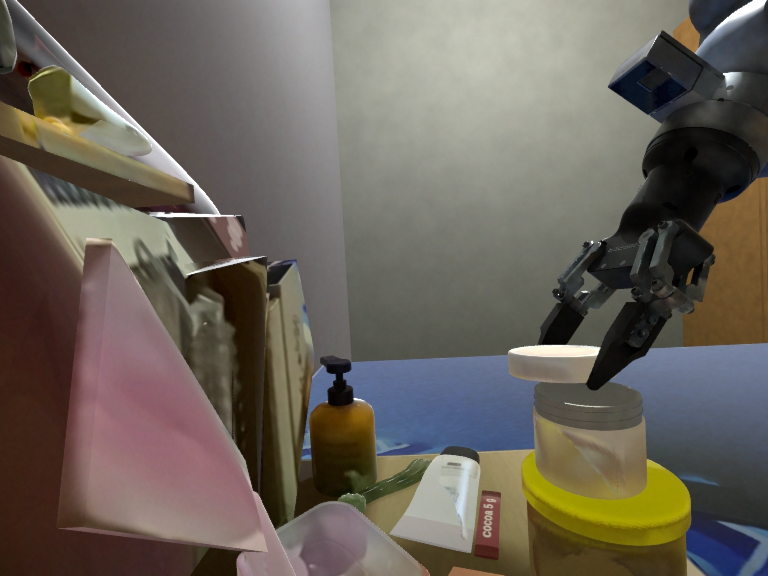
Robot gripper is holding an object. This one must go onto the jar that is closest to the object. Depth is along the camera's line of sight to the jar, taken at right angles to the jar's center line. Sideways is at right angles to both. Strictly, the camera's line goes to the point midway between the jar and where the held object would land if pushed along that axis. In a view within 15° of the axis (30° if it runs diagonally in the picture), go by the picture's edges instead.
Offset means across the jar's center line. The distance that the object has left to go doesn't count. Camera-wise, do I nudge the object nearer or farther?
nearer
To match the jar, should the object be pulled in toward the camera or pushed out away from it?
Pulled in
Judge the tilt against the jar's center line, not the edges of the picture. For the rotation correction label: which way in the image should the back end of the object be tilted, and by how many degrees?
Right, 2°
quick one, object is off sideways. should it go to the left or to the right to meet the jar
to the right
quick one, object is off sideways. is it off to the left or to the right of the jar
to the left
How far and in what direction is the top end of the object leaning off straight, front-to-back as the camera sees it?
4° away from the camera
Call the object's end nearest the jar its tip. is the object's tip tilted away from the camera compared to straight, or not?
no
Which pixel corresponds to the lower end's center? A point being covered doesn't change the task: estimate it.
(560, 373)
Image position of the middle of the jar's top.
(584, 390)
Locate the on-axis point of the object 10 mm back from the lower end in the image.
(558, 358)
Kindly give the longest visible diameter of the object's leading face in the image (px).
107
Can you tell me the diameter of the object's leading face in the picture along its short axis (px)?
18
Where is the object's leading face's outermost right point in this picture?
(616, 374)
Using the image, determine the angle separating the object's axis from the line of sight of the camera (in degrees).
80
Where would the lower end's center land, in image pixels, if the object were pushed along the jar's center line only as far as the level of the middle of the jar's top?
(560, 382)
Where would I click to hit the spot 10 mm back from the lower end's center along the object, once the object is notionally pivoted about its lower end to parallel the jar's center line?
(559, 359)
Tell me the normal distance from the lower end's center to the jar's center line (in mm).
23
